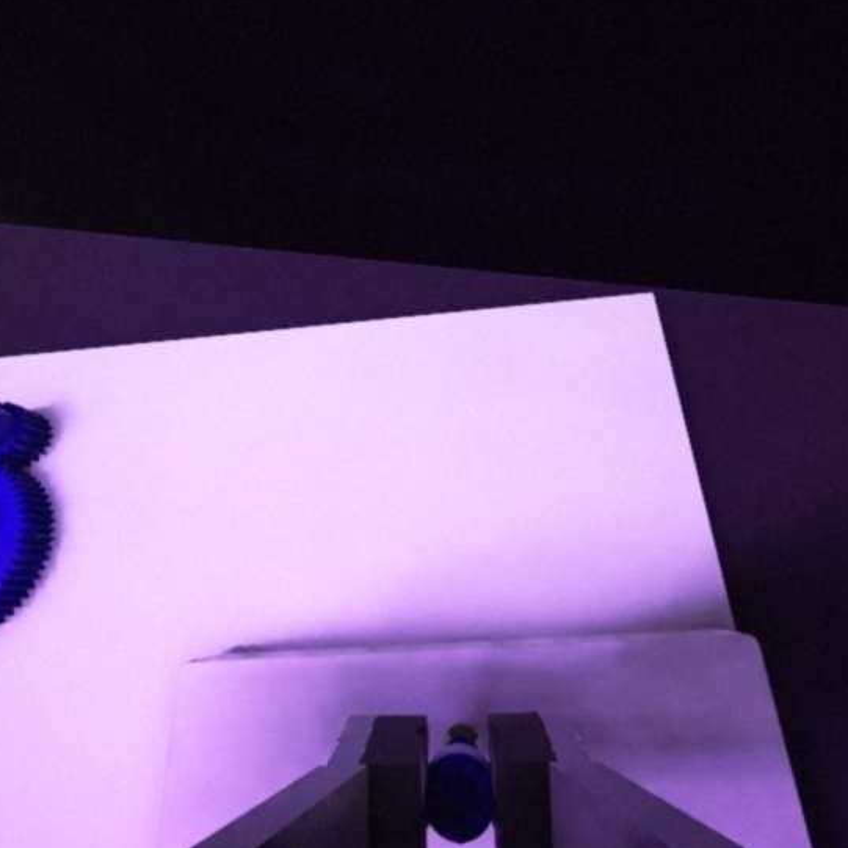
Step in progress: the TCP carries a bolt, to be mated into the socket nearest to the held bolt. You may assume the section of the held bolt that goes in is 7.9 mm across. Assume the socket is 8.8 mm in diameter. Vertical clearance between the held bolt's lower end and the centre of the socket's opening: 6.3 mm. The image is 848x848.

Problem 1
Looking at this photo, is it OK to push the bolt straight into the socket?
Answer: Not yet. Swing the bolt's rear end 6° away from the camera, pivoting on its leading end. Then push it straight in.
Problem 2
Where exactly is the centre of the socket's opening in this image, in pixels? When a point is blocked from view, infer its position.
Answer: [462, 744]
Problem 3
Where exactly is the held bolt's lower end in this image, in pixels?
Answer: [461, 755]
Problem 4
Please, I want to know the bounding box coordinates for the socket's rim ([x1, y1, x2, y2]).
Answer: [443, 723, 480, 765]
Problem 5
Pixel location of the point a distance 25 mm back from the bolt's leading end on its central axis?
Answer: [459, 791]
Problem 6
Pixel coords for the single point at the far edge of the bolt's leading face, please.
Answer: [460, 776]
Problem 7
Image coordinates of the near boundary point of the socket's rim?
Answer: [463, 723]
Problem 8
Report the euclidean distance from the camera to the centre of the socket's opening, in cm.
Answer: 12.2 cm
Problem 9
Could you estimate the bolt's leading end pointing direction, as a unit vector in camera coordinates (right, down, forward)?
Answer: [0.07, 0.39, 0.92]
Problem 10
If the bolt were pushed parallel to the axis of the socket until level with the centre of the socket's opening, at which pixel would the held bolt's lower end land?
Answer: [462, 745]
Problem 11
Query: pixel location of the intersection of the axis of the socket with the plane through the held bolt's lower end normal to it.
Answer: [461, 754]
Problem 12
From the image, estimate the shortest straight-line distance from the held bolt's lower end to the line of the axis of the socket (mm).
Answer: 0 mm
